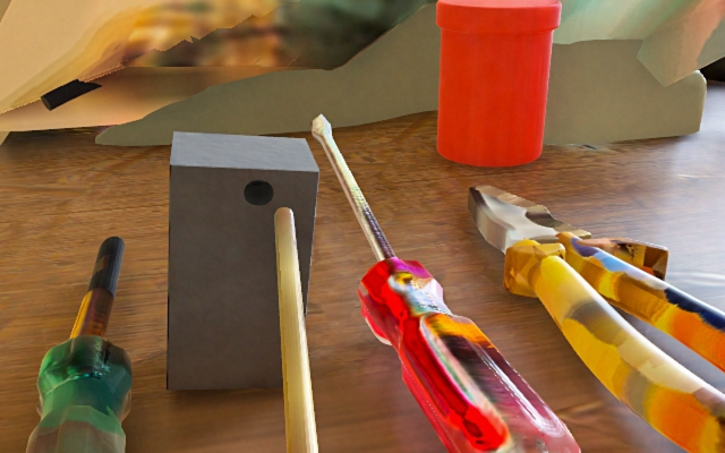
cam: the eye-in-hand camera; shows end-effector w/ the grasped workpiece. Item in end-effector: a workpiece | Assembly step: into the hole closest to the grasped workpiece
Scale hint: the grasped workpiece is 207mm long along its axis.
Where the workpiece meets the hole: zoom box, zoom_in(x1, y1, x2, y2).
zoom_in(210, 120, 350, 260)
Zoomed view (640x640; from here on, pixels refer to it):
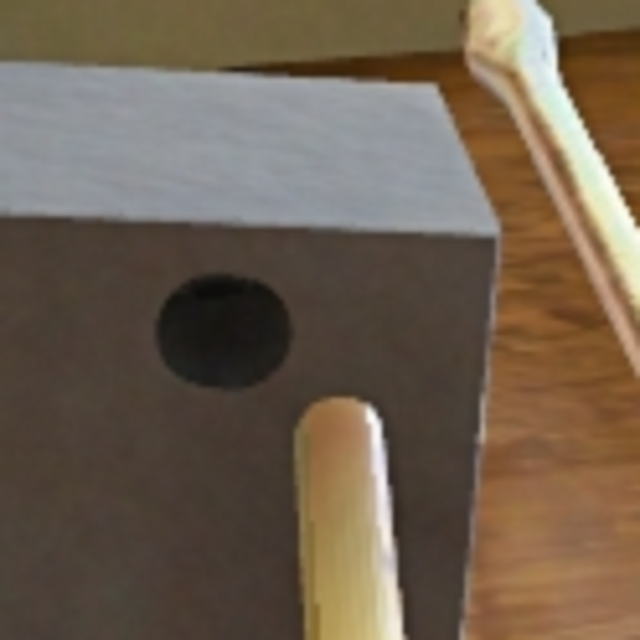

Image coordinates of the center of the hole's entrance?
(224, 332)

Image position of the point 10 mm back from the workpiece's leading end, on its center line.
(335, 522)

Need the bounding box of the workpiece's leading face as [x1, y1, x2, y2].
[295, 394, 383, 470]

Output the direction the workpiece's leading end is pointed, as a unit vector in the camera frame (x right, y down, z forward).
[-0.08, -0.45, 0.89]

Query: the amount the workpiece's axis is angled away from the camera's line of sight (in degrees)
26

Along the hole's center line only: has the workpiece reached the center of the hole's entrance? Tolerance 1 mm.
No

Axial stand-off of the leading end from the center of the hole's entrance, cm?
2.3 cm

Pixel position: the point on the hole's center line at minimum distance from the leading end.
(254, 484)

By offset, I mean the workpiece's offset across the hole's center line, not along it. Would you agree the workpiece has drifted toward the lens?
Yes

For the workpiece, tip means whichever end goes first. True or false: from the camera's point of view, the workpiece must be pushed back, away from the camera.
True

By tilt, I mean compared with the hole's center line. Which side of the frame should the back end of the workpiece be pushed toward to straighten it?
Right

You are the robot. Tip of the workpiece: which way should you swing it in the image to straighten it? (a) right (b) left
b

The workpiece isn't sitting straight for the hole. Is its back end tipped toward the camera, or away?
Away

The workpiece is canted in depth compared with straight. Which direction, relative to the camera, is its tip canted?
Toward the camera
